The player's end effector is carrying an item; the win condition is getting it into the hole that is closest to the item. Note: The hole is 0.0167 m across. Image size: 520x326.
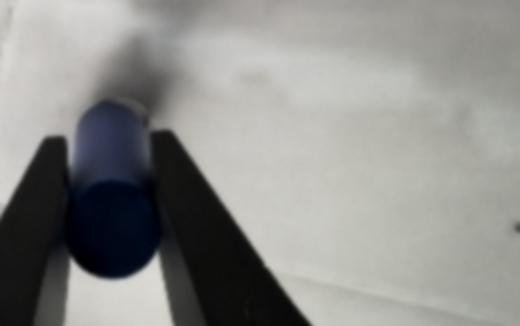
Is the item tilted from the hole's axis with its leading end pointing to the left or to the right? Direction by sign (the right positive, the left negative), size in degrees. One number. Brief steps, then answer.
Leading end at [110, 136]
30 mm back along its center line: [111, 186]
If it were straight, that would be at [110, 204]
The difference has a component of 0.9 px to the right
At about 5.3 px/mm, that's 0.9 / 5.3 = 0.2 mm
Its rear end leans asin(0.2 / 30) = 0° that way
So: 0
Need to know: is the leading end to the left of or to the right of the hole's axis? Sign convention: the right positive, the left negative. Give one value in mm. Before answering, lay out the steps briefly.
Leading end at [110, 136], hole at [118, 132]
Gap along the axis ≈ 2.5 mm
Pushed straight in, it lands at [110, 132]
Its miss has a component of 8.8 px to the left
Scale that way ≈ 4.28 px/mm
Offset = 8.8 / 4.28 = 2.1 mm
So: -2.1
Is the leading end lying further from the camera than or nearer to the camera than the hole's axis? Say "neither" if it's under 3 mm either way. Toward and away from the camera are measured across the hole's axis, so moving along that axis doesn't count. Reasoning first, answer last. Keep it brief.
Leading end at [110, 136], hole at [118, 132]
Gap along the axis ≈ 2.5 mm
Pushed straight in, it lands at [110, 132]
Its miss has a component of 0.6 px nearer to the camera
Scale that way ≈ 4.15 px/mm
Offset = 0.6 / 4.15 = 0.1 mm
So: neither
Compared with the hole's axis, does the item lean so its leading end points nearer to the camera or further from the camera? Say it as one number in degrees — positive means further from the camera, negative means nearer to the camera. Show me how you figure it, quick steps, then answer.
Leading end at [110, 136]
30 mm back along its center line: [111, 186]
If it were straight, that would be at [110, 204]
The difference has a component of 17.5 px nearer to the camera
At about 5.1 px/mm, that's 17.5 / 5.1 = 3.4 mm
Its rear end leans asin(3.4 / 30) = 7° that way, so its leading end points further from the camera
So: +7
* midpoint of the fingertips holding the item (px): [102, 153]
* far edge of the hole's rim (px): [119, 167]
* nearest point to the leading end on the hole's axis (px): [119, 137]
